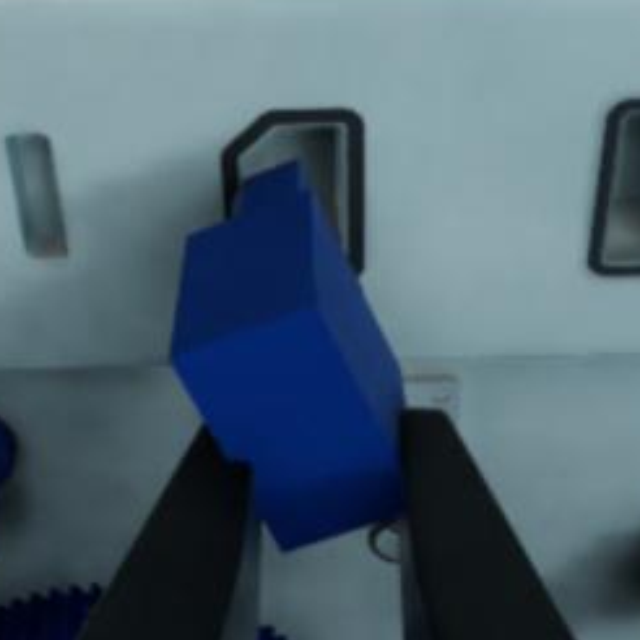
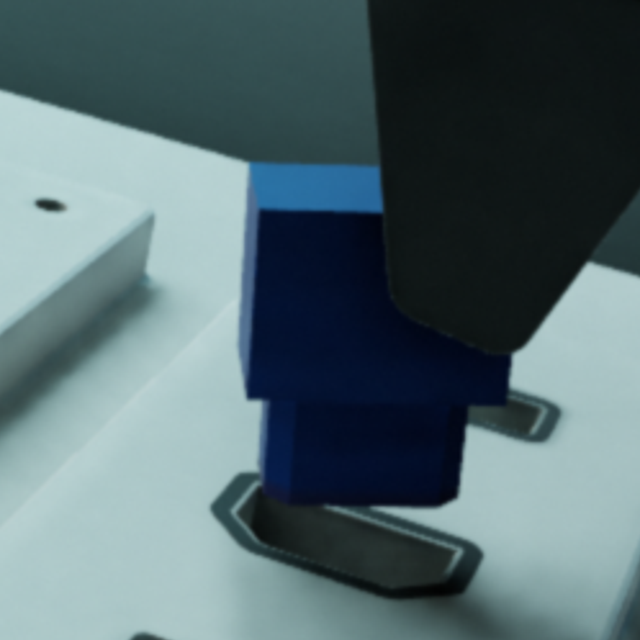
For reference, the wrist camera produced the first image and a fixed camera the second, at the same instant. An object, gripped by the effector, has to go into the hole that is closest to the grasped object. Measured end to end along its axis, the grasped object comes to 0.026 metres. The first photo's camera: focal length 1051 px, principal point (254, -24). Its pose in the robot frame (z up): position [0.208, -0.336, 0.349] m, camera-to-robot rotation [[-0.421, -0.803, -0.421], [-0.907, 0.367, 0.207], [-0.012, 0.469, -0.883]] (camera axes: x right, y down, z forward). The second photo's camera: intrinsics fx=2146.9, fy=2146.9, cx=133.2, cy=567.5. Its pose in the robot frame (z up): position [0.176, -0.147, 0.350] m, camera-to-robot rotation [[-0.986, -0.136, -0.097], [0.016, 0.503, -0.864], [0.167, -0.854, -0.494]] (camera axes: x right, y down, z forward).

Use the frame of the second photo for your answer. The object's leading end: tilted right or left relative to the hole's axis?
right

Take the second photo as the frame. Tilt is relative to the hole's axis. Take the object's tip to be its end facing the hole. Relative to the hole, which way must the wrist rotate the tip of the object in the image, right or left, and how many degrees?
Left, 8 degrees
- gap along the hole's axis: 0.0054 m

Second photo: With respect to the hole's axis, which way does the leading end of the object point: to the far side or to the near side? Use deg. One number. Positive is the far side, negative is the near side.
-1
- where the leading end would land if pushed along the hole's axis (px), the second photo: (344, 540)
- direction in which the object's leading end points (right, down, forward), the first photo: [0.02, -0.34, 0.94]
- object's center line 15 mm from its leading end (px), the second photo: (373, 320)
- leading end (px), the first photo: (294, 238)
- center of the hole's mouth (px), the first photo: (294, 201)
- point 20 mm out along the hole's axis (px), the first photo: (299, 351)
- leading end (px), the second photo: (358, 486)
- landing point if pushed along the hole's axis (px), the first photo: (293, 203)
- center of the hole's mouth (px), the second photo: (342, 539)
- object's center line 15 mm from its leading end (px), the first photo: (296, 338)

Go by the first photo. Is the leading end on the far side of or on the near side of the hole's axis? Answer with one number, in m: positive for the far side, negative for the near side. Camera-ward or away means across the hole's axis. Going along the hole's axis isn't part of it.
0.0002

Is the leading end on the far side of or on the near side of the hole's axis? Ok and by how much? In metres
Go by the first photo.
far side, 0.0002 m
